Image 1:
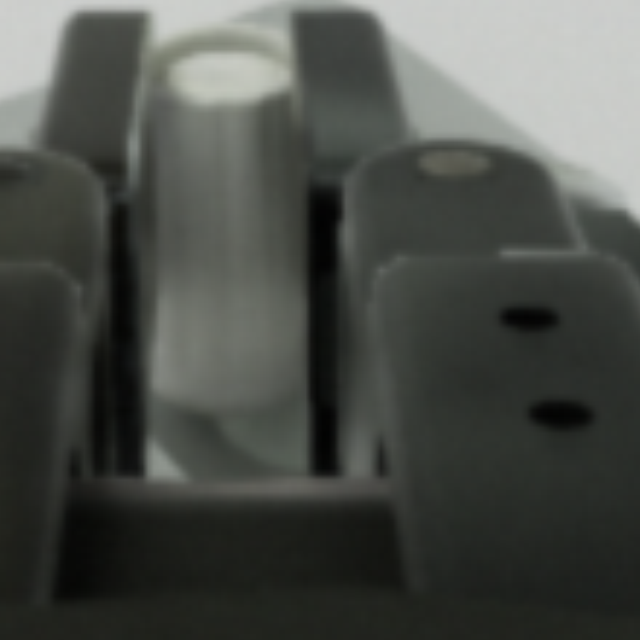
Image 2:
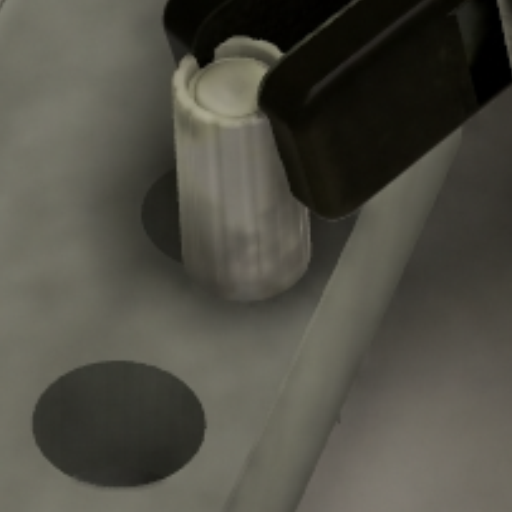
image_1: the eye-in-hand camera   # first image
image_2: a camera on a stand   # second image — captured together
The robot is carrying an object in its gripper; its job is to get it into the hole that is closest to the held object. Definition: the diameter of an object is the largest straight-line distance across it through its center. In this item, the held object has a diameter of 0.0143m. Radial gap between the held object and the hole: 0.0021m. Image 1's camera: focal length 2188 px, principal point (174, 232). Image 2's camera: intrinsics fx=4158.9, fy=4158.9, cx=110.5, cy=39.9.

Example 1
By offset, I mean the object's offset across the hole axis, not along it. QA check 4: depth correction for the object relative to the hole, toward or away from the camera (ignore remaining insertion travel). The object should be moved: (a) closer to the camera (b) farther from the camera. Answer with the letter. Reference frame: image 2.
b
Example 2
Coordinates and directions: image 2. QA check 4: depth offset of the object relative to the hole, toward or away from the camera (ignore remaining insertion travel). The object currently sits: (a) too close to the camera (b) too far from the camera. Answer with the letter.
a
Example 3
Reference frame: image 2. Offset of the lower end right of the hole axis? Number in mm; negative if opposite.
2.7
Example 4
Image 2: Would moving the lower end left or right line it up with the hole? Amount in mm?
left, 2.7 mm
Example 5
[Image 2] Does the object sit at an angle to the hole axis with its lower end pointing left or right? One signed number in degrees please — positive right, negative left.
4.1
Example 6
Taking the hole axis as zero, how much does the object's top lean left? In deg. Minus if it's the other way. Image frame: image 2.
4.1
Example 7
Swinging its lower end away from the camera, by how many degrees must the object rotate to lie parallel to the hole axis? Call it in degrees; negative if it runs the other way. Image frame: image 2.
-3.9
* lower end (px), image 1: (234, 367)
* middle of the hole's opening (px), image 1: (323, 393)
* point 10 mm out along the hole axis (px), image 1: (323, 296)
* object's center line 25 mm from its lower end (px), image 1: (224, 95)
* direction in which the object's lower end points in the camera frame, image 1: [0.04, 0.85, 0.52]
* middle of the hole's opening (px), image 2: (223, 214)
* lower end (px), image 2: (246, 254)
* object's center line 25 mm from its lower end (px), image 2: (235, 98)
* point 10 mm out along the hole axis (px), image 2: (225, 148)
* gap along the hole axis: 0.7 mm
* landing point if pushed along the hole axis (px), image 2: (246, 259)
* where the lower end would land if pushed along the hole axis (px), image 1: (234, 374)
